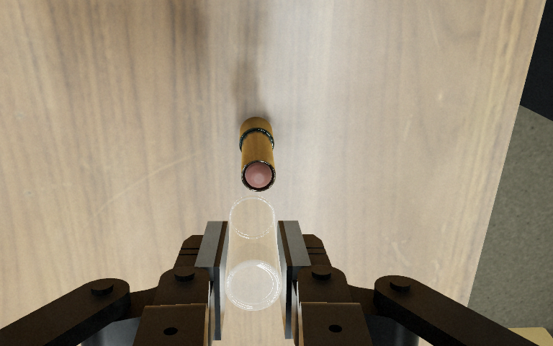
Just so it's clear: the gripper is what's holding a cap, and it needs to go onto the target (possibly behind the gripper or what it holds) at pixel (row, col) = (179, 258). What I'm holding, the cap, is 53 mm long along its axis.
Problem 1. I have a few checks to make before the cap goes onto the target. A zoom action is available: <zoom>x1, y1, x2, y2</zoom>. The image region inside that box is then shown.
<zoom>170, 150, 310, 290</zoom>
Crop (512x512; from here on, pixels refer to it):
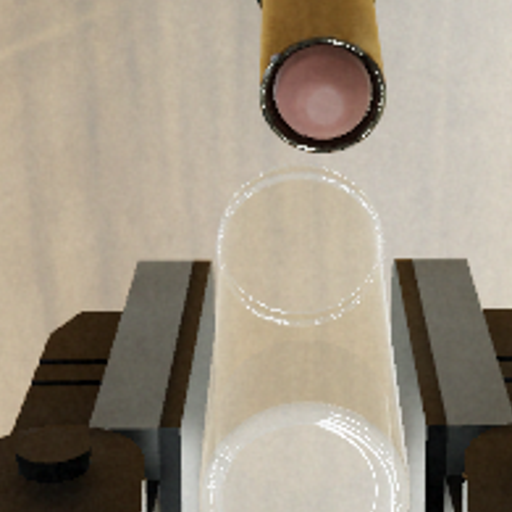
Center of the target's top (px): (323, 107)
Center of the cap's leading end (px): (300, 239)
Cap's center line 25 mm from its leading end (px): (302, 344)
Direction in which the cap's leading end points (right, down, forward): [-0.06, -0.31, 0.95]
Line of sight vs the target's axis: 25°
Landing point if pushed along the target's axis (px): (298, 179)
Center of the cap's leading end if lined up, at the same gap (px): (326, 163)
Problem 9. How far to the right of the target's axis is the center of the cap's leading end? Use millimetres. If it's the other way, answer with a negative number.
-3.2
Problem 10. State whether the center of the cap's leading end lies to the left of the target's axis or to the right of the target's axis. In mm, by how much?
Left, 3.2 mm
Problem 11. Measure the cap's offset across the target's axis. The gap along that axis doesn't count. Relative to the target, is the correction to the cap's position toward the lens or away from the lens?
Toward the lens
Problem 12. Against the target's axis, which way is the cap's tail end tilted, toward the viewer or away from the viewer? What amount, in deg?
Toward, 5°
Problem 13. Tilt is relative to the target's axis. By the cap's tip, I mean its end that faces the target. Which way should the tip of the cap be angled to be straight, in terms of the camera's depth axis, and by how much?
Toward the camera, 5°
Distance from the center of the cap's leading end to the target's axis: 9.7 mm
